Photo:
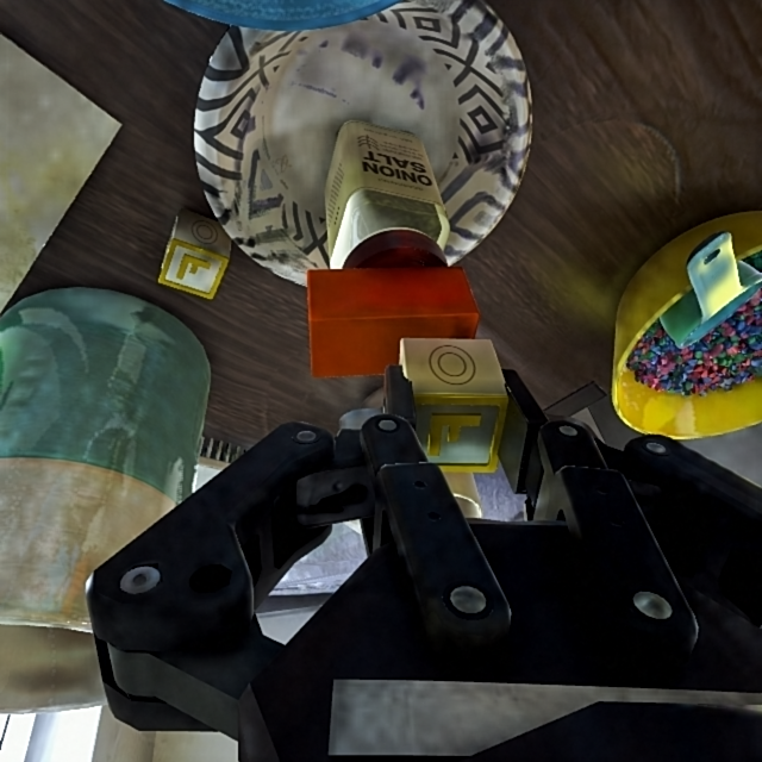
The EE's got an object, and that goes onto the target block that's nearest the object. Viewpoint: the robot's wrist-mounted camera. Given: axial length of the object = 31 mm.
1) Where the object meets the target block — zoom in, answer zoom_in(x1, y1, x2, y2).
zoom_in(240, 150, 640, 550)
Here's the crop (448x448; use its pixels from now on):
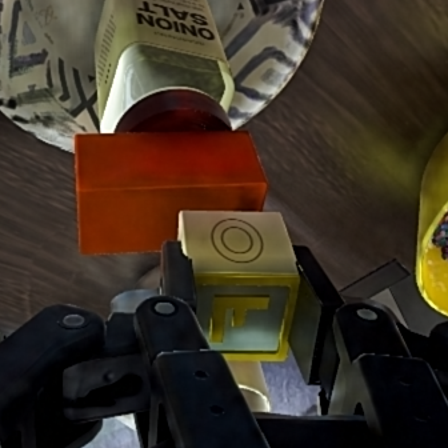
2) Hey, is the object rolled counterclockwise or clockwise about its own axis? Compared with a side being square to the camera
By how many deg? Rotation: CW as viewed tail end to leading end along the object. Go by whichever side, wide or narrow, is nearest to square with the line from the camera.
Clockwise, 14 degrees
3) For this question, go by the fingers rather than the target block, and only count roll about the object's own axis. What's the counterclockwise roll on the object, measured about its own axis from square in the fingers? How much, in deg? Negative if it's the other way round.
+1
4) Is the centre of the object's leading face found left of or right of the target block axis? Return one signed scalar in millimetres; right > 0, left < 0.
+14
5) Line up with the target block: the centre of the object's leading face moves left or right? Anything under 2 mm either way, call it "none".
Left
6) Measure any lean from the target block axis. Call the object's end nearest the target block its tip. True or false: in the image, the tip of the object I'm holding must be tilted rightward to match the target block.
False
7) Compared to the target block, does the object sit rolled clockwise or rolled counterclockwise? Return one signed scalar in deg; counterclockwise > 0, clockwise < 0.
+1
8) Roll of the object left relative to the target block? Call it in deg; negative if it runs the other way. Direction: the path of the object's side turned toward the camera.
+1
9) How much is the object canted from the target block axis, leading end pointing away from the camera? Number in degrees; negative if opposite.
+12
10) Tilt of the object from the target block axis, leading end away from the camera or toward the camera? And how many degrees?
Away, 12 degrees
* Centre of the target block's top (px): (171, 221)
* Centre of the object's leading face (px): (225, 251)
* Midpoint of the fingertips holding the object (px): (230, 274)
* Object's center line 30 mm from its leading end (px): (238, 318)
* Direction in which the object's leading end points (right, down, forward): [-0.02, -0.59, 0.80]
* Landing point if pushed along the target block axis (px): (215, 212)
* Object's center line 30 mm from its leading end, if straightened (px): (247, 332)
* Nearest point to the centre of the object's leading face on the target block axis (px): (179, 261)
